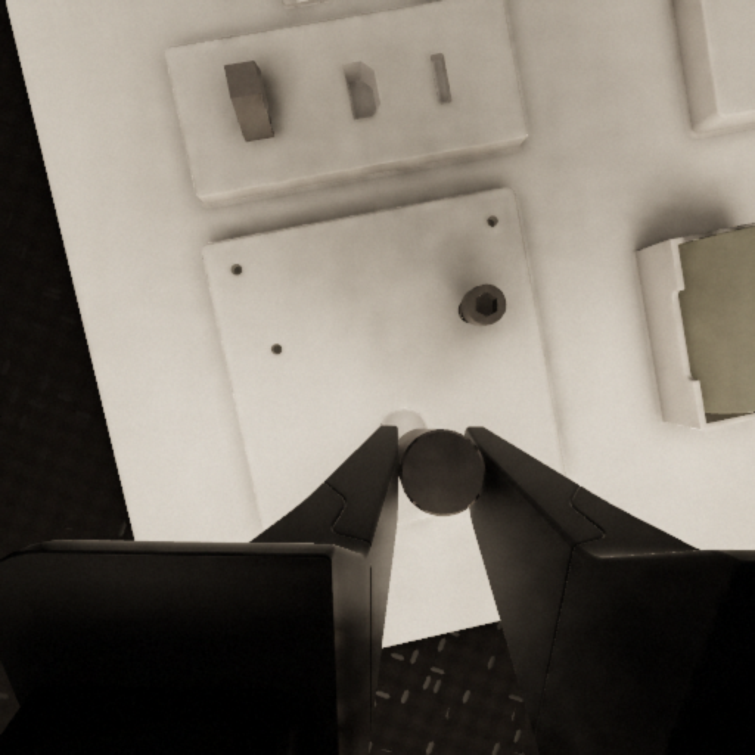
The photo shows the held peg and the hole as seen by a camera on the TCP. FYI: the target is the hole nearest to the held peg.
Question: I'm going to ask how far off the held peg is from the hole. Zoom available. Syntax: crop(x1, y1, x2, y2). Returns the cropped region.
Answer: crop(280, 350, 520, 590)
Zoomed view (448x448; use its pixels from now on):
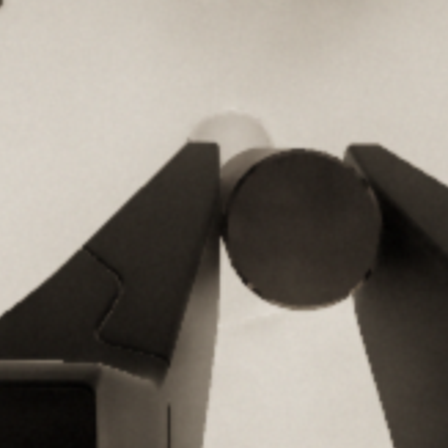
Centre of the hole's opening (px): x=230, y=154
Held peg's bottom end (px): x=262, y=198
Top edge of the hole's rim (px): x=230, y=108
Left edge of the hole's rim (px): x=184, y=154
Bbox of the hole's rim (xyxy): [184, 109, 274, 198]
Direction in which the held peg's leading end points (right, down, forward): [0.01, 0.10, 0.99]
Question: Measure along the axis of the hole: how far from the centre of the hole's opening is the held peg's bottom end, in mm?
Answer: Can't tell exactly when looking along the axis: roughly 16 to 34 mm. A look from the side would settle it.
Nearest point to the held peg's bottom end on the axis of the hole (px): x=251, y=186
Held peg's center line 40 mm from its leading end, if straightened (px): x=316, y=278
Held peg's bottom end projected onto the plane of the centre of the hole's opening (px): x=239, y=164
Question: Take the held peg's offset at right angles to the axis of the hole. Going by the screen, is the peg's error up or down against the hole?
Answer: The error is down on the screen.
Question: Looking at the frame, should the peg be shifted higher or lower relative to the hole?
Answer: Higher
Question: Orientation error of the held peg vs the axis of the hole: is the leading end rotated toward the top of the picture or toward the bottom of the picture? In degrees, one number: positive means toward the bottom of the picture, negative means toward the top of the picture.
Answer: 9
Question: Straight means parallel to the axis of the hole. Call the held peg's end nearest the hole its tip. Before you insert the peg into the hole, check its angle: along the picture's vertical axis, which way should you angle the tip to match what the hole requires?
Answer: Up
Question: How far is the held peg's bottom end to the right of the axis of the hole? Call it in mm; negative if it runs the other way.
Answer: 1.7
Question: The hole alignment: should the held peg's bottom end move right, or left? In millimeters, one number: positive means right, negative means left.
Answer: -1.7
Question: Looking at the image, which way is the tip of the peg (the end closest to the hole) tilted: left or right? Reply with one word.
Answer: right
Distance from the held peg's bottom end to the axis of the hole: 2.7 mm
